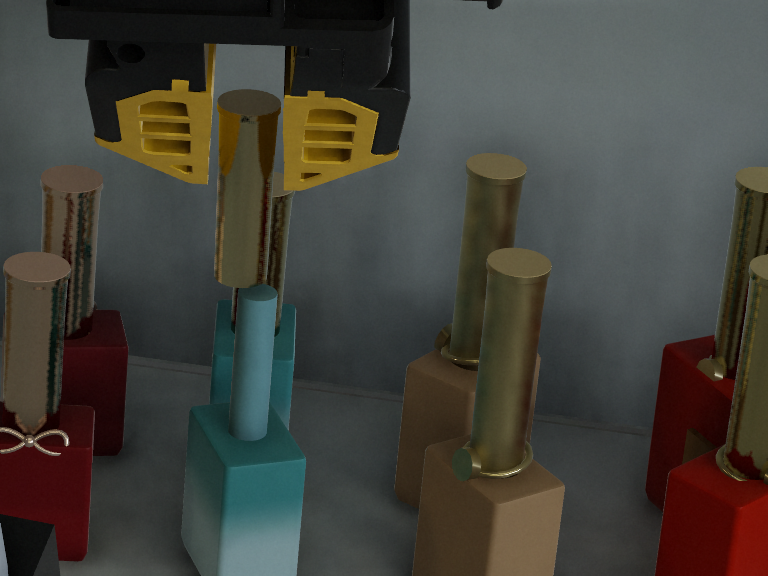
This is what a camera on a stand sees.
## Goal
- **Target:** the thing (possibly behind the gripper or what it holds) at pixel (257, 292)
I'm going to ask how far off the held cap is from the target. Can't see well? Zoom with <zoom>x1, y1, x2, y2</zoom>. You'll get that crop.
<zoom>160, 140, 380, 360</zoom>
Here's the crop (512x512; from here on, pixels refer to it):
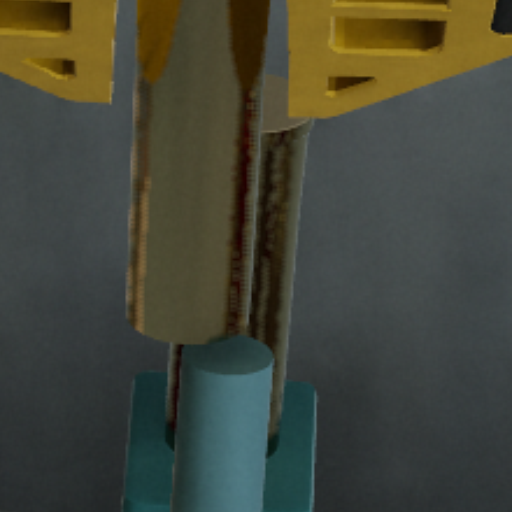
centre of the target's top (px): (227, 354)
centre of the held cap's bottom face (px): (187, 316)
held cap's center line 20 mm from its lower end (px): (196, 138)
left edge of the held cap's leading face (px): (125, 312)
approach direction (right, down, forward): [-0.09, 0.89, 0.45]
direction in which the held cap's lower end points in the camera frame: [-0.07, 0.89, 0.46]
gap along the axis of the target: 1.8 mm
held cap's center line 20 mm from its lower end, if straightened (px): (200, 138)
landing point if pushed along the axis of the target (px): (186, 332)
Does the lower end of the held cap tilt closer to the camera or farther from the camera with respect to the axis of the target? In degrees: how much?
0°
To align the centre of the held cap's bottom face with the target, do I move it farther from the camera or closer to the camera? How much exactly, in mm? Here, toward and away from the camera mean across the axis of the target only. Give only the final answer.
4.2 mm closer
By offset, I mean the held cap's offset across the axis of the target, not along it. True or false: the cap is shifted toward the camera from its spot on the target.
False
